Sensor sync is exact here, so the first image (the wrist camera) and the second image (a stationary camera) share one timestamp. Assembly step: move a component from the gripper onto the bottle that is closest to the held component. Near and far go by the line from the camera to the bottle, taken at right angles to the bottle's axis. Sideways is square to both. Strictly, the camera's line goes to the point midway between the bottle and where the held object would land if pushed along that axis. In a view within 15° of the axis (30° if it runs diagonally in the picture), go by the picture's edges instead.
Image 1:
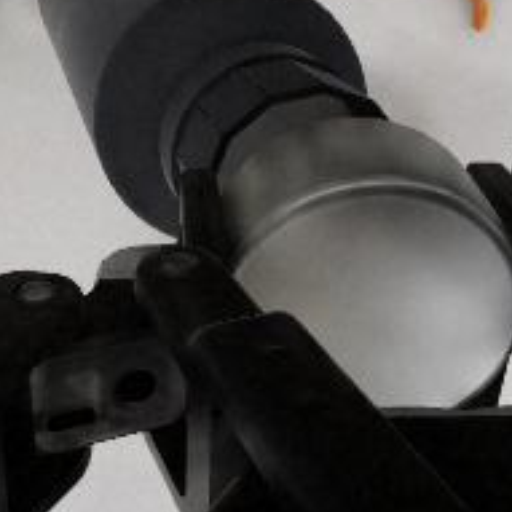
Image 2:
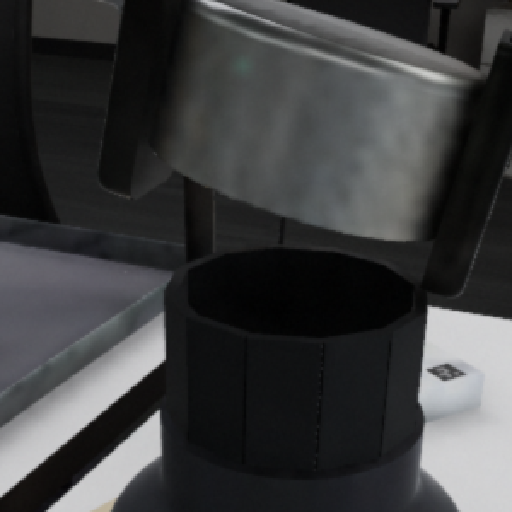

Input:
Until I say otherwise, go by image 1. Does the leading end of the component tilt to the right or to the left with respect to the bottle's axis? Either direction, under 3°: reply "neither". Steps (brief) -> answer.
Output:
Leading end at (345, 243)
20 mm back along its center line: (365, 306)
If it were straight, that would be at (395, 294)
The difference has a component of 29.4 px to the left
At about 6.22 px/mm, that's 29.4 / 6.22 = 4.7 mm
Its tail end leans asin(4.7 / 20) = 14° that way, so its leading end points to the right
=> right
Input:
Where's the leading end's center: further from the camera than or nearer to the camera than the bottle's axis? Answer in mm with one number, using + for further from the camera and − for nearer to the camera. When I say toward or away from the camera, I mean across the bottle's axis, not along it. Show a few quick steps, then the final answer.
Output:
Image 1: leading end at (345, 243), bottle at (309, 192)
Image 2: leading end at (300, 181), bottle at (297, 287)
Let g be the gap along the axis, d the offset away from image 1's camera, and s the offset to the right in image 1
s ≈ -1.8 mm
In image 1 it looks 11.2 mm out along the axis: 0.5 g + 0.87 d + 0.01 s = 11.2
In image 2 it looks 17.0 mm out along the axis: 0.93 g + 0.32 d - 0.18 s = 17.0
Solving: g = 16.8 mm, d = 3.2 mm
=> 3.2
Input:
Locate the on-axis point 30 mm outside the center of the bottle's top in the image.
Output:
(373, 256)
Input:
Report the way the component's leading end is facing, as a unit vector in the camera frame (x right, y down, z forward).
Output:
[-0.01, -0.39, 0.92]
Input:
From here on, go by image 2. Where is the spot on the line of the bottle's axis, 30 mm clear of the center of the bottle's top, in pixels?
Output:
(303, 103)
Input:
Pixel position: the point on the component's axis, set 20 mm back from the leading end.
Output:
(337, 57)
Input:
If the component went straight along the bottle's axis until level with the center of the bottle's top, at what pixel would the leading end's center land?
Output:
(297, 278)
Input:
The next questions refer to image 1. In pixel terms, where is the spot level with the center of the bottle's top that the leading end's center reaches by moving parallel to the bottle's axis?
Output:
(312, 209)
